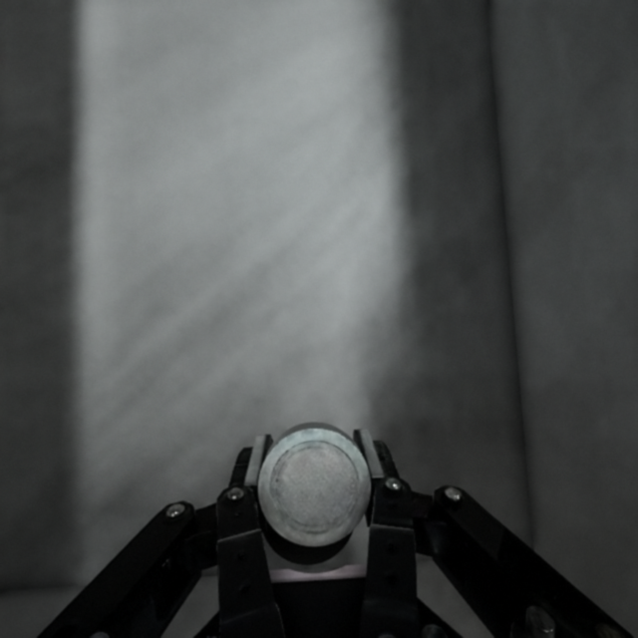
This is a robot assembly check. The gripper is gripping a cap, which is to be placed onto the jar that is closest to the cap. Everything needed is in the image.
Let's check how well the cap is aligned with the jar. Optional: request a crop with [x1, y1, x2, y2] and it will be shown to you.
[140, 230, 510, 600]
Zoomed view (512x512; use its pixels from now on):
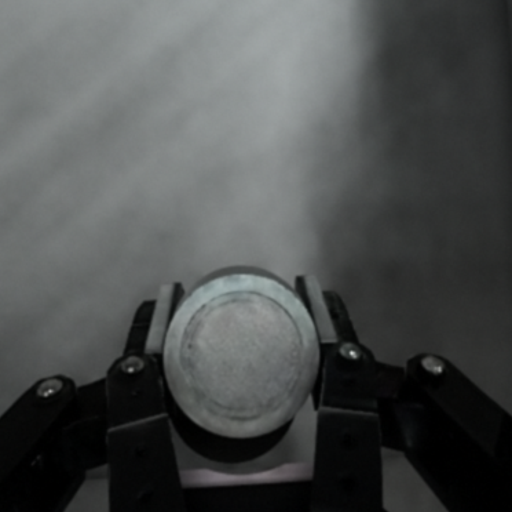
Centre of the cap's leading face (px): (241,338)
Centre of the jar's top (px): (233,394)
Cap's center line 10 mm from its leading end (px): (241,351)
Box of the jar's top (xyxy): [166, 325, 299, 464]
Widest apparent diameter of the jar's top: 139 px
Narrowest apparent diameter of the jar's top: 130 px
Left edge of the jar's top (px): (166,400)
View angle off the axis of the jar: 23.3 degrees
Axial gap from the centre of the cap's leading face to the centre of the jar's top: 13.4 mm
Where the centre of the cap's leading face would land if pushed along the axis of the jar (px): (239,324)
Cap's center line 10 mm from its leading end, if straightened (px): (242,351)
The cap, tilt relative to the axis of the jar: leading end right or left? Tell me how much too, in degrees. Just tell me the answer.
Right, 0.7 degrees
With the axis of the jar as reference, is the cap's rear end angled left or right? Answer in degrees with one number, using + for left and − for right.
0.7
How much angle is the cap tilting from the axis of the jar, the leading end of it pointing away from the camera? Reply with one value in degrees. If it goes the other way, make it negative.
0.5
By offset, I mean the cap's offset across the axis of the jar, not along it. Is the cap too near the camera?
Yes
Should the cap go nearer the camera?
No
